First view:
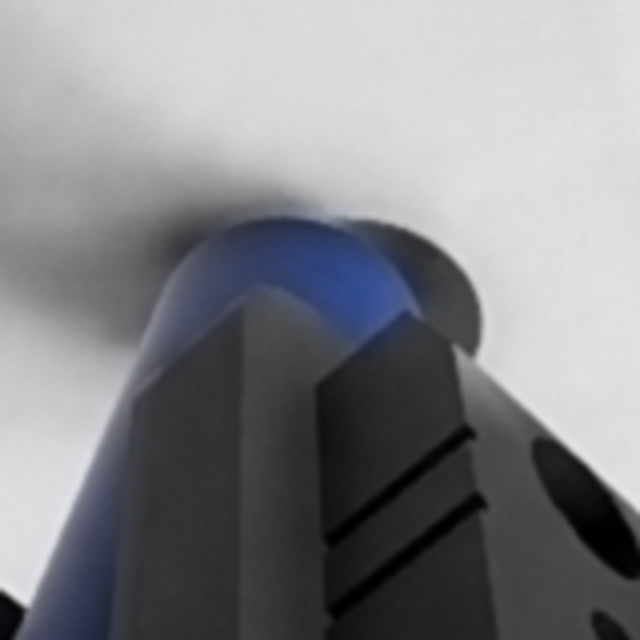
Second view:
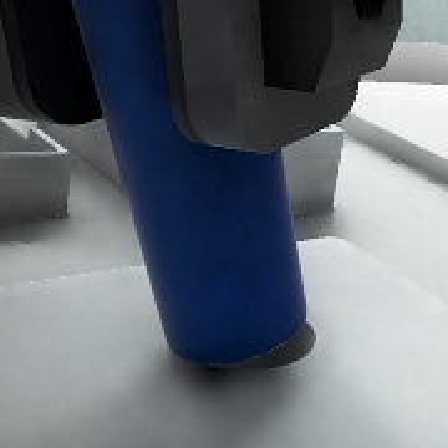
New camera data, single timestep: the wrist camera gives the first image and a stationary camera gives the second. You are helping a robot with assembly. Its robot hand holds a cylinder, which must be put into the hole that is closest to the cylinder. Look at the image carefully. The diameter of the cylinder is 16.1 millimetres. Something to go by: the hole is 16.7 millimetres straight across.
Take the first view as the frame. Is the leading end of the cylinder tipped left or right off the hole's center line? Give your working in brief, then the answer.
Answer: Leading end at (290, 340)
10 mm back along its center line: (269, 417)
If it were straight, that would be at (283, 460)
The difference has a component of 15.8 px left
At about 18.06 px/mm, that's 15.8 / 18.06 = 0.9 mm
Its tail end leans asin(0.9 / 10) = 5° that way, so its leading end points right
So: right

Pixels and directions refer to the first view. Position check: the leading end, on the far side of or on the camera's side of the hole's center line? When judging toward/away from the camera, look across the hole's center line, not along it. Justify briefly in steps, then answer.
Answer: The first view: leading end at (290, 340), hole at (342, 327)
The second view: leading end at (239, 323), hole at (247, 333)
Let g be the gap along the axis, d the offset away from the first view's camera, and s the offset to the right in the first view
s ≈ -3.1 mm
In the first view it looks 0.9 mm out along the axis: 0.67 g + 0.75 d + 0.01 s = 0.9
In the second view it looks -1.1 mm across the axis (right is positive): 0.98 d - 0.21 s = -1.1
Solving: g = 3.4 mm, d = -1.8 mm
So: camera's side

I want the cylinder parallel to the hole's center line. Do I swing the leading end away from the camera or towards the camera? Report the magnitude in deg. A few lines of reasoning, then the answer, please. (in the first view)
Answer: Leading end at (290, 340)
10 mm back along its center line: (269, 417)
If it were straight, that would be at (283, 460)
The difference has a component of 36.4 px towards the camera
At about 12.78 px/mm, that's 36.4 / 12.78 = 2.8 mm
Its tail end leans asin(2.8 / 10) = 16° that way, so its leading end points away from the camera
So: towards, 16 degrees

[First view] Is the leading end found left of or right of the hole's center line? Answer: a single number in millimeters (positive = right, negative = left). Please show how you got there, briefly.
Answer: Leading end at (290, 340), hole at (342, 327)
Gap along the axis ≈ 3.4 mm
Pushed straight in, it lands at (292, 302)
Its miss has a component of 51.3 px left
Scale that way ≈ 16.43 px/mm
Offset = 51.3 / 16.43 = 3.1 mm
So: -3.1

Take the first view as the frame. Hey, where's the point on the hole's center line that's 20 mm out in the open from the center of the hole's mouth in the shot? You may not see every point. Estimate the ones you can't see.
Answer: (335, 574)

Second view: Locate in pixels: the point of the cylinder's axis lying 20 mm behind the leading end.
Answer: (208, 180)

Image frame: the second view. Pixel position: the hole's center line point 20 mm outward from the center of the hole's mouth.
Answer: (268, 189)

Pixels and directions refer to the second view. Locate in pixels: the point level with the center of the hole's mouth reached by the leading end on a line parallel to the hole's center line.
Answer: (235, 347)
